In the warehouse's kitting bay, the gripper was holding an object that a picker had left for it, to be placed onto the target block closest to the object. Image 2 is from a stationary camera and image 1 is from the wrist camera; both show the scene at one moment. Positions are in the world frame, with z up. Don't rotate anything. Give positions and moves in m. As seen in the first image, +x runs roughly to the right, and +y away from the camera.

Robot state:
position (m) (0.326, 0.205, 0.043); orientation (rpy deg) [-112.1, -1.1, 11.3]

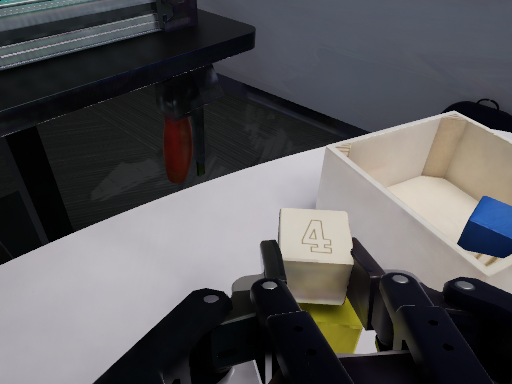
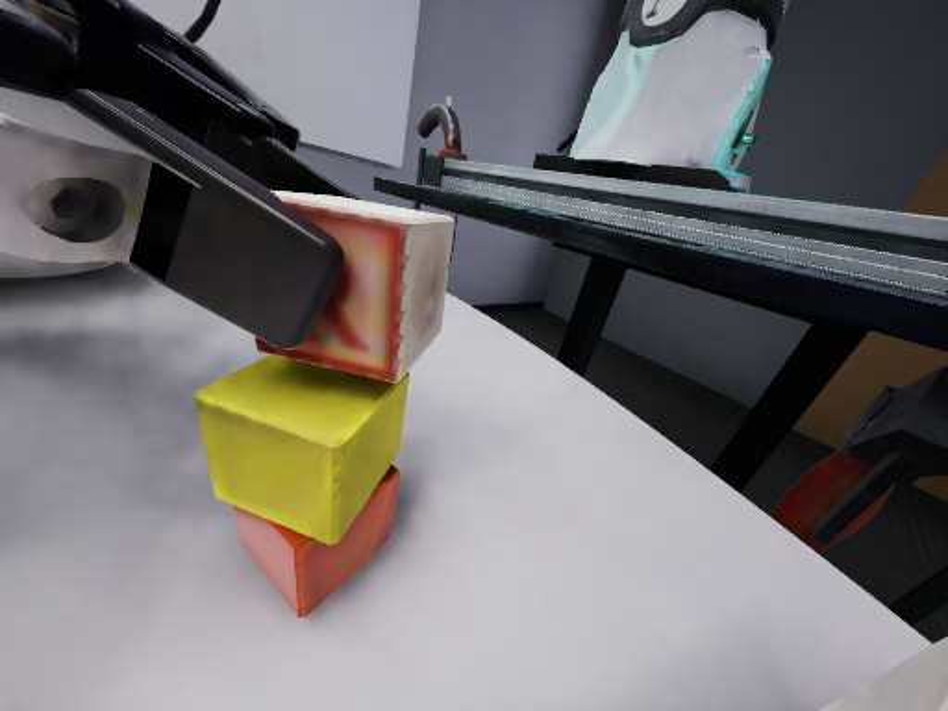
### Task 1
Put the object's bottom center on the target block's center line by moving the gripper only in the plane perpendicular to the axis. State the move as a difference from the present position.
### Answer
(0.009, -0.004, 0.000)
